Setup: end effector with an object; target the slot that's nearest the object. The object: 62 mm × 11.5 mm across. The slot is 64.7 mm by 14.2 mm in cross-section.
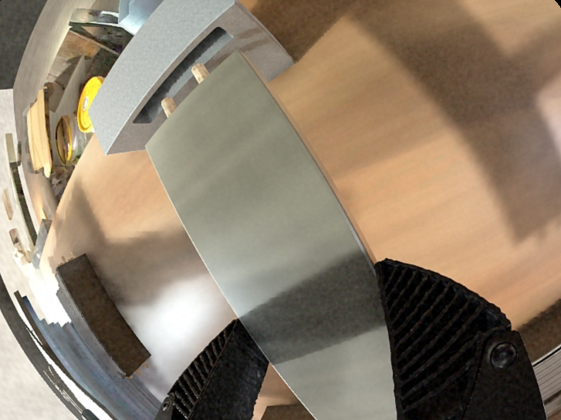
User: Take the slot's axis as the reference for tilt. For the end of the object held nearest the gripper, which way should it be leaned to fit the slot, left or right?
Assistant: right

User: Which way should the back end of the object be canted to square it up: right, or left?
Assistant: It should be canted right.

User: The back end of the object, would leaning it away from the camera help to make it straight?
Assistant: Yes

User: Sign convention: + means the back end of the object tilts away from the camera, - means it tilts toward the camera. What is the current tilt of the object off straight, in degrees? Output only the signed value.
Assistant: -4.9

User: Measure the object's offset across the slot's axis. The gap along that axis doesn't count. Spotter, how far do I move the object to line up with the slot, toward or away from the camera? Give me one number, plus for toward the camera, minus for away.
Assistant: -3.4 mm

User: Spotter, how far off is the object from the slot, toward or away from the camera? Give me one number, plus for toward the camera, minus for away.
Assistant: +3.4 mm
